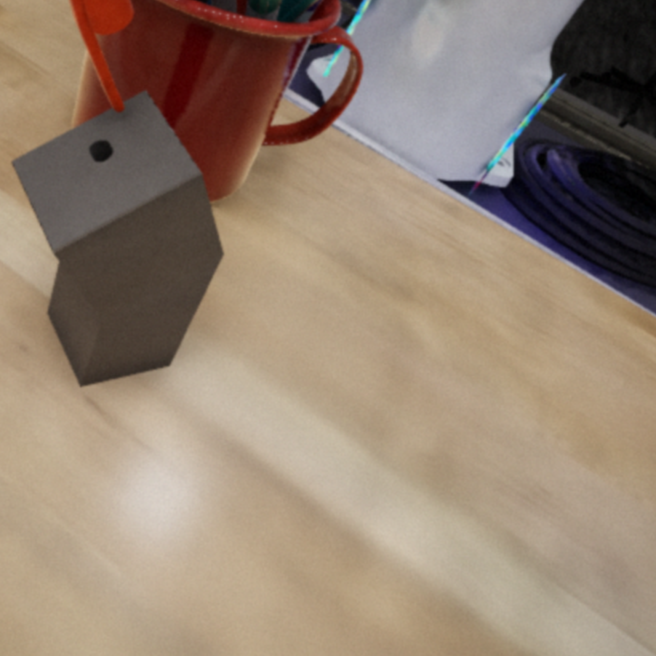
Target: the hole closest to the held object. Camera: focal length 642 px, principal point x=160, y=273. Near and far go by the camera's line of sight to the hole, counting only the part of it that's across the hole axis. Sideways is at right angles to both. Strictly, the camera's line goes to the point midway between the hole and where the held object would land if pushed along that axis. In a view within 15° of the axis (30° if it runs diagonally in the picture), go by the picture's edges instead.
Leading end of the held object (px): x=119, y=109
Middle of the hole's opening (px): x=101, y=150
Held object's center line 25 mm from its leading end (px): x=83, y=21
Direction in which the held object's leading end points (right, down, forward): [0.22, 0.47, 0.86]
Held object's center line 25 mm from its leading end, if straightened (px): x=84, y=22
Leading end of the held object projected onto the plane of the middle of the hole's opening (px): x=121, y=114

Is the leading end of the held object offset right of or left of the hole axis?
Right

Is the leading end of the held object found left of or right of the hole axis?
Right

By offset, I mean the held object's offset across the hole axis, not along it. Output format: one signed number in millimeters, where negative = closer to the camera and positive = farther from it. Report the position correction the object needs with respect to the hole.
-7.7

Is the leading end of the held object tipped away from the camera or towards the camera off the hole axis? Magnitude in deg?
Towards, 1.1°
